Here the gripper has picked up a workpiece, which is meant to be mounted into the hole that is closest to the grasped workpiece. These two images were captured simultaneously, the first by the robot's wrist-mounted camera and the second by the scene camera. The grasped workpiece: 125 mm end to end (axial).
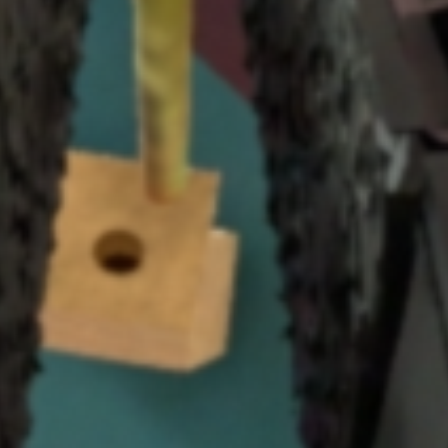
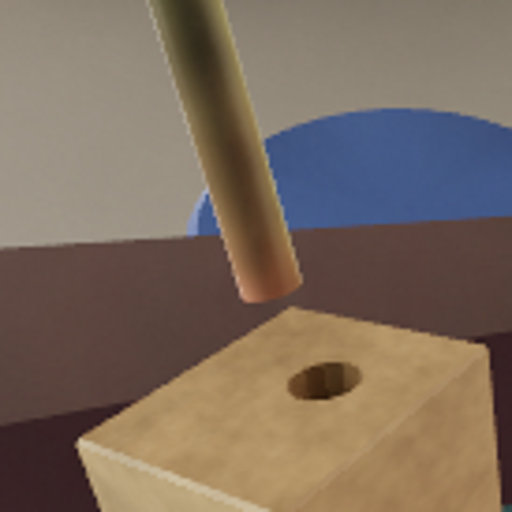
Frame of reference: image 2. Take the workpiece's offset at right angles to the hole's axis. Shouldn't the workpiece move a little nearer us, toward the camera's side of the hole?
Yes

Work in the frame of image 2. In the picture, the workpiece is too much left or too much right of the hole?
Too much left

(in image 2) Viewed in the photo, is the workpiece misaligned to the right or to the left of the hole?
Left

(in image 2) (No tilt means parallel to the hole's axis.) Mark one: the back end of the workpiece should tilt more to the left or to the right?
right

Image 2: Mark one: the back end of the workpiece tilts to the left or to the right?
left

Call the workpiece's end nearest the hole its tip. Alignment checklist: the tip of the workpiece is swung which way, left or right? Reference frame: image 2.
right

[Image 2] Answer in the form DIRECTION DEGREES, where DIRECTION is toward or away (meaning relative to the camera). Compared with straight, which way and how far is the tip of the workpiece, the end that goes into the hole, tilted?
toward 2.9
